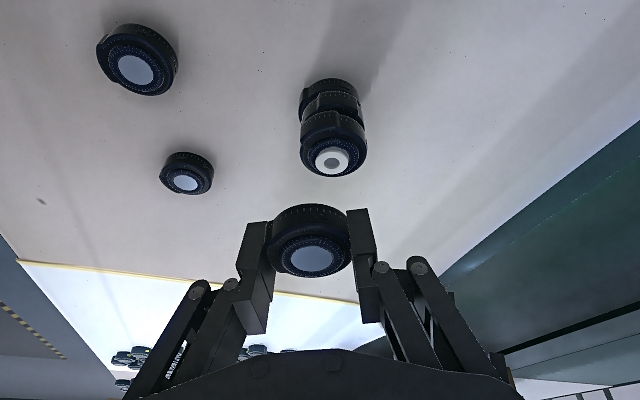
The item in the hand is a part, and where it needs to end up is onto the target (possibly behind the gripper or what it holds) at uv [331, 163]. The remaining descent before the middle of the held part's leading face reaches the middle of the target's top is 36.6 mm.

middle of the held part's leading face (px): [309, 231]
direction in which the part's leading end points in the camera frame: [-0.02, -0.69, 0.72]
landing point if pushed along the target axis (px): [311, 158]

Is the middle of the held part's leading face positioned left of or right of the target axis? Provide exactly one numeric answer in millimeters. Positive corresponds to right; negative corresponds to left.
-8.7

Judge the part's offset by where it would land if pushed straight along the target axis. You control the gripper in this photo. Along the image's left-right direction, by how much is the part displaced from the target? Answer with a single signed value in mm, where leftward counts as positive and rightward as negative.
+8.7 mm

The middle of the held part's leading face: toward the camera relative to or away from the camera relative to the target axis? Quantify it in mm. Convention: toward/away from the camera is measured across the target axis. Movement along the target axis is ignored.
2.9 mm toward

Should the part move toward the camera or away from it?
away

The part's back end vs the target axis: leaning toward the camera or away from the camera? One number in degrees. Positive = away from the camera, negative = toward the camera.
-8

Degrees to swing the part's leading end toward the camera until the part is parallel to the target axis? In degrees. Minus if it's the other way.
8
